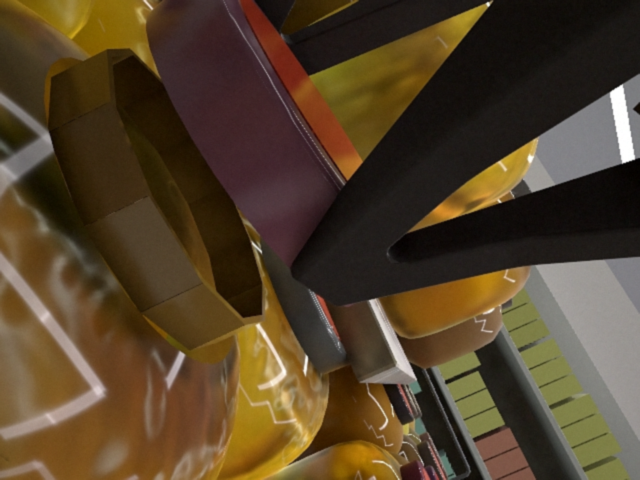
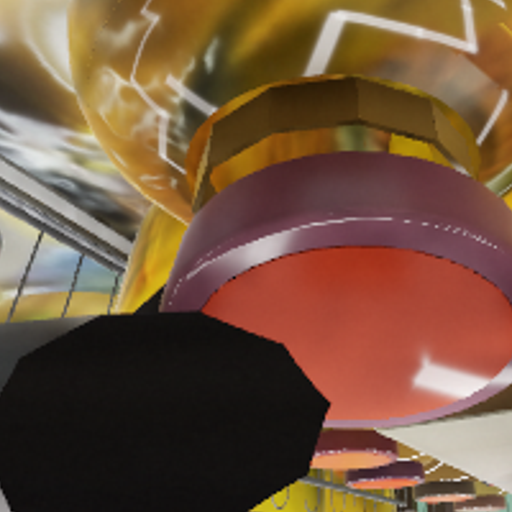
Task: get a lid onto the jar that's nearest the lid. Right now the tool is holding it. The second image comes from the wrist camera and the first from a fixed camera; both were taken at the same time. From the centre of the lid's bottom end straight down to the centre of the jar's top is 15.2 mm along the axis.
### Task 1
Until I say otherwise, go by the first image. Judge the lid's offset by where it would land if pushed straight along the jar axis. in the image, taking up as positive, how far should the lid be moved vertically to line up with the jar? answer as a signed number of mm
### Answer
+0.9 mm
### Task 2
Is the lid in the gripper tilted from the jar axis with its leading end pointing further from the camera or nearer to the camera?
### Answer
further
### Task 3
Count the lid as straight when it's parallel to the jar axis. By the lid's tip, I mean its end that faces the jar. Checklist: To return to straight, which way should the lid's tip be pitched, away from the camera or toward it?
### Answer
The tip should be pitched 8° toward the camera.
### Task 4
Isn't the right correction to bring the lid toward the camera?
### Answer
Yes
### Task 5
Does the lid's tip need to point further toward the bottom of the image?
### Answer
No
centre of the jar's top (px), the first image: (199, 188)
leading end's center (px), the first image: (268, 159)
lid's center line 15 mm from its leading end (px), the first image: (326, 120)
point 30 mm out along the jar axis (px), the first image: (329, 126)
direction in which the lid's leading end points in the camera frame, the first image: [-0.83, 0.51, 0.22]
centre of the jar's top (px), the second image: (336, 217)
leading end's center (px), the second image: (353, 285)
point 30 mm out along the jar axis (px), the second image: (341, 351)
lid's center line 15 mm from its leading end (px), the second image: (356, 351)
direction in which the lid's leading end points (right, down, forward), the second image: [0.00, -0.66, 0.75]
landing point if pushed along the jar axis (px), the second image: (350, 224)
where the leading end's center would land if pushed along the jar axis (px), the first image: (205, 190)
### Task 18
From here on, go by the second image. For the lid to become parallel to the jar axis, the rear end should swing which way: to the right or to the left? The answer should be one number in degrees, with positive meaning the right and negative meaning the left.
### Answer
+1
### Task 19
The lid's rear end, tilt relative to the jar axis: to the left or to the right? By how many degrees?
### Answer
left, 1°
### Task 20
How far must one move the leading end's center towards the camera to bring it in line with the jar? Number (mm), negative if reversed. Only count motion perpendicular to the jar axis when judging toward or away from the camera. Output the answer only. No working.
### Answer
+3.3
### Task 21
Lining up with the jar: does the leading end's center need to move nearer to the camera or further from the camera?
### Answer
nearer
